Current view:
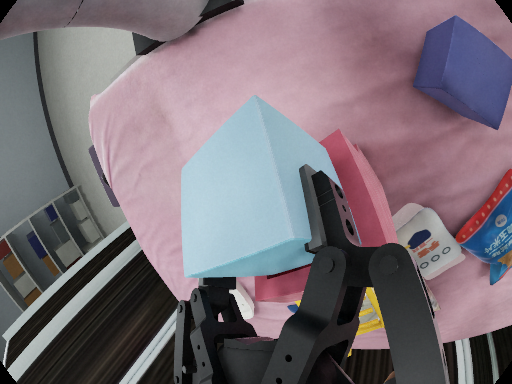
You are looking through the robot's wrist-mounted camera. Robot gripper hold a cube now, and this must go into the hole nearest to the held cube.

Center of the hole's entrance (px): (299, 219)
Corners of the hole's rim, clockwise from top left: (261, 200), (329, 157), (357, 248), (266, 279)

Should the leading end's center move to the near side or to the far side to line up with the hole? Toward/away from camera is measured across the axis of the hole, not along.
Far side

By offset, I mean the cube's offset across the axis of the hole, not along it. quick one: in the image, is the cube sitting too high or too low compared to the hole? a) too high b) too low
a

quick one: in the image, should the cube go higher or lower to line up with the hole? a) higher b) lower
b

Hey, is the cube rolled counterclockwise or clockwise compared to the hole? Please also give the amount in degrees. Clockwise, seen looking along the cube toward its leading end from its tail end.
Clockwise, 1 deg
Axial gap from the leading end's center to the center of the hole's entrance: 7 mm

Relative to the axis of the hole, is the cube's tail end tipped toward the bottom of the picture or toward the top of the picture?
Down

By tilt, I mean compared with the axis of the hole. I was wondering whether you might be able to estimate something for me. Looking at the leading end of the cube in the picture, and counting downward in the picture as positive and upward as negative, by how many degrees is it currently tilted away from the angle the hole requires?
-7°
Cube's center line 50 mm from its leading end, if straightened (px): (244, 184)
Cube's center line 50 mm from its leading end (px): (246, 199)
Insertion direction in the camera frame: [0.73, 0.39, 0.56]

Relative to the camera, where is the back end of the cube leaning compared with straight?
Toward the camera

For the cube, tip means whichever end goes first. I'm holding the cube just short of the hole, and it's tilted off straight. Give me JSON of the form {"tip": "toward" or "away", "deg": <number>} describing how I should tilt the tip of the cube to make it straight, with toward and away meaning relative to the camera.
{"tip": "toward", "deg": 8}
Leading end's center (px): (299, 214)
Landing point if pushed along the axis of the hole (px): (305, 217)
